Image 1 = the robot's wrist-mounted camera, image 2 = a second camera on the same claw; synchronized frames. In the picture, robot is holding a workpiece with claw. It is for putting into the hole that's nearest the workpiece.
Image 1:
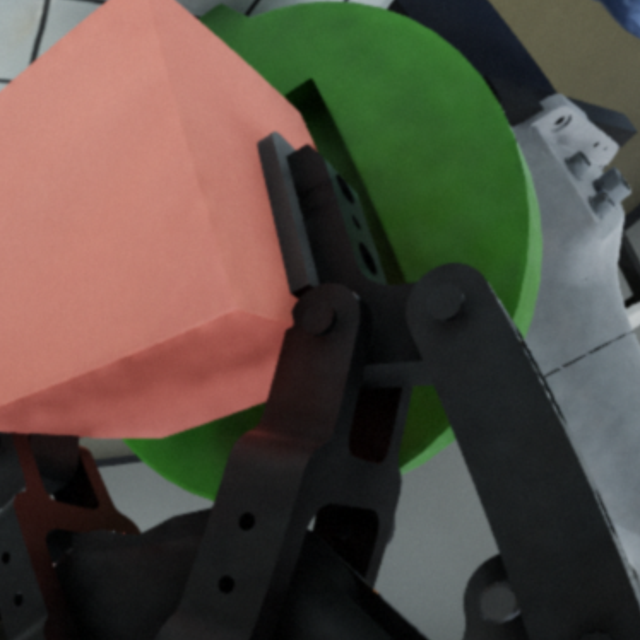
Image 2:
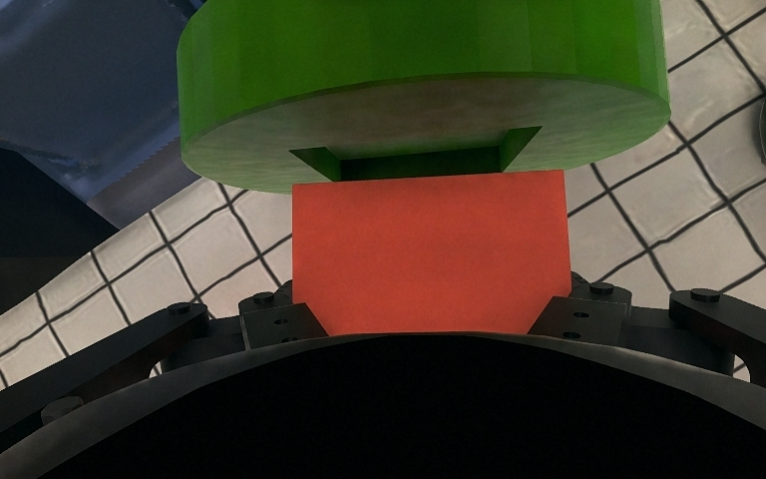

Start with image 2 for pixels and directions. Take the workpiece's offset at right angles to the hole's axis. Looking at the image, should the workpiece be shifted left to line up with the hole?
Yes

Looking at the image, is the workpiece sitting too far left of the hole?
No

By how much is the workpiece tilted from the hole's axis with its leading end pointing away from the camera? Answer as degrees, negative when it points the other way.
0

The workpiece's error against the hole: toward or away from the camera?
Toward

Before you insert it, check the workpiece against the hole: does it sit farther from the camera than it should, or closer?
Closer

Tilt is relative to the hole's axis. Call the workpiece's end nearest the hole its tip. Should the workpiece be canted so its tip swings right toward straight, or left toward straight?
Left

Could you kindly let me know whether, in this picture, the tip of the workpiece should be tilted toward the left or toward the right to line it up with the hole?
The tip should be tilted toward the left.

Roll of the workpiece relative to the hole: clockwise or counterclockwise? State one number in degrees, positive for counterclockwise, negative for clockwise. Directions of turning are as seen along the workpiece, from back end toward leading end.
-1

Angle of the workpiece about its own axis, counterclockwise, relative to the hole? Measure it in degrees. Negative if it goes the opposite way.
-1
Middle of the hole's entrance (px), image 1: [253, 234]
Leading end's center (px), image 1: [235, 277]
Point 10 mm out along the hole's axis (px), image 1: [234, 226]
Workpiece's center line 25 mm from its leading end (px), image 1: [177, 256]
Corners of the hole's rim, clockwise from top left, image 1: [140, 191], [312, 75], [411, 293], [187, 395]
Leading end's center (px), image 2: [424, 195]
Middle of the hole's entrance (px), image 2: [416, 164]
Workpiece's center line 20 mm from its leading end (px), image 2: [426, 255]
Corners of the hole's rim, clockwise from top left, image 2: [287, 150], [543, 125], [501, 174], [340, 187]
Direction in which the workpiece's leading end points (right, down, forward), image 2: [-0.04, -1.00, 0.04]
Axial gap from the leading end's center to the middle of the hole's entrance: 13.7 mm
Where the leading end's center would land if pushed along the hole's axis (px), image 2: [421, 154]
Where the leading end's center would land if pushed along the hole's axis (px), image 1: [262, 285]

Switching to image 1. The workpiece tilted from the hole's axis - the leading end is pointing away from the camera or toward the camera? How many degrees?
1 deg away
